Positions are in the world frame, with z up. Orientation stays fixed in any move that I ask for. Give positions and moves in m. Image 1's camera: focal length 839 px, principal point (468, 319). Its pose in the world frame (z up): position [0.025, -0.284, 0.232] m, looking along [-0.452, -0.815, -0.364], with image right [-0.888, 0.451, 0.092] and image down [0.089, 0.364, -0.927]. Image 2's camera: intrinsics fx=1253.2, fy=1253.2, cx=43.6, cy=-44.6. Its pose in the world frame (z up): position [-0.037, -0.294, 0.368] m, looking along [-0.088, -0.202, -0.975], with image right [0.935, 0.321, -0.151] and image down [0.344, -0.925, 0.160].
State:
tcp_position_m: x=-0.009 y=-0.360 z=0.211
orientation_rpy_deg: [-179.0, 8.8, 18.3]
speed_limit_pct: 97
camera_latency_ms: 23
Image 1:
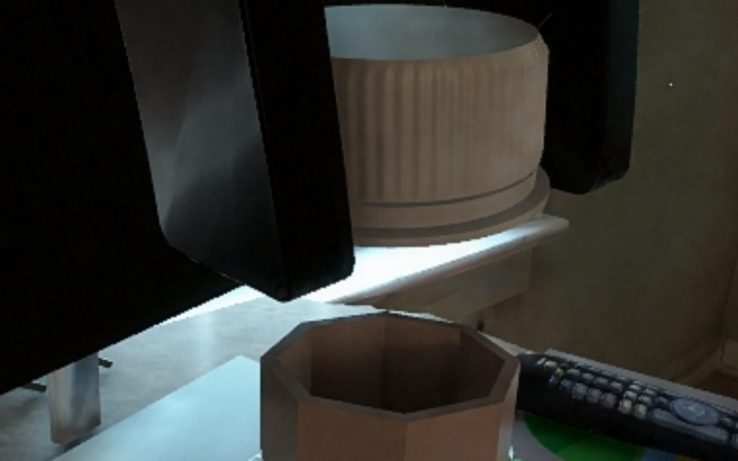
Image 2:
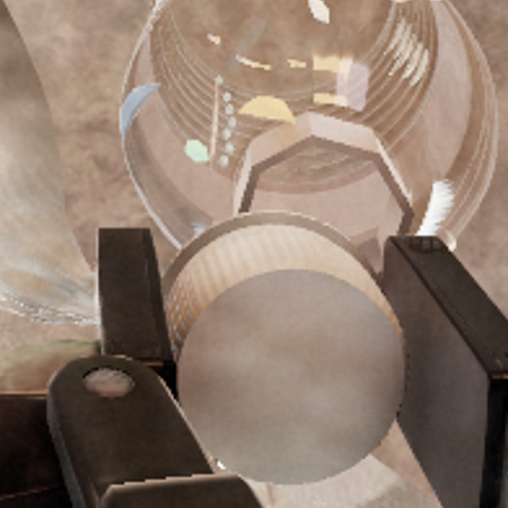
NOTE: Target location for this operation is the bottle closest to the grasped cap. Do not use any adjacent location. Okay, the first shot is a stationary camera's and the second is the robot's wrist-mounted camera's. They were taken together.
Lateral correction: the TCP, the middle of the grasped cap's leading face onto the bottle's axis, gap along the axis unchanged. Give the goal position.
x=-0.005 y=-0.349 z=0.211
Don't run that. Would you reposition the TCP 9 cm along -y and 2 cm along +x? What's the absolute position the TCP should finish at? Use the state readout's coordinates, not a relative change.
x=0.011 y=-0.450 z=0.211
